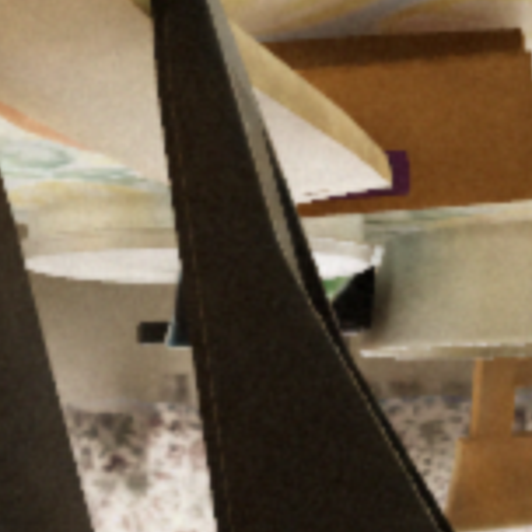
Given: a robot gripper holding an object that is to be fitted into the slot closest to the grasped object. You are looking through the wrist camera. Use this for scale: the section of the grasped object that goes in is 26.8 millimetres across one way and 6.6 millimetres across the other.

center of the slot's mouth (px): (321, 176)
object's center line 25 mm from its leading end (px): (302, 171)
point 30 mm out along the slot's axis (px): (305, 182)
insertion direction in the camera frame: [0.21, 0.04, 0.98]
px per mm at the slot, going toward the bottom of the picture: 5.1
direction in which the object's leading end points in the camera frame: [0.27, 0.15, 0.95]
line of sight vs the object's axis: 10 degrees
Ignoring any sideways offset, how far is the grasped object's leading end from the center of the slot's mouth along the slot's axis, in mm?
Hard to tell when looking along the axis: probably 0 to 12 mm. A look from the side would help.
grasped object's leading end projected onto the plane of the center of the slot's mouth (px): (330, 181)
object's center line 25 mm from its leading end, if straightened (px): (312, 187)
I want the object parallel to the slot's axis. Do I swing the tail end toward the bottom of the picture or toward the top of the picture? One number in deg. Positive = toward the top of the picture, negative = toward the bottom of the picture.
-6
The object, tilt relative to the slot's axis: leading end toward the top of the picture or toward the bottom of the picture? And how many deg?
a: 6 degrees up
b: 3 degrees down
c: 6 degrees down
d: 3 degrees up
c
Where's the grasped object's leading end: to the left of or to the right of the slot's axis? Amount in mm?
2 mm right
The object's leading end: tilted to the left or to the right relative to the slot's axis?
right
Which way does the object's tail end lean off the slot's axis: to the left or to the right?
left
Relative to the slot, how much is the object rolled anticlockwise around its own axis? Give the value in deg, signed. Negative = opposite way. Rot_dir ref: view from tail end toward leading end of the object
7
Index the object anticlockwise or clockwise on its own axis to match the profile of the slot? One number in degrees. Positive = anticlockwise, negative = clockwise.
-7
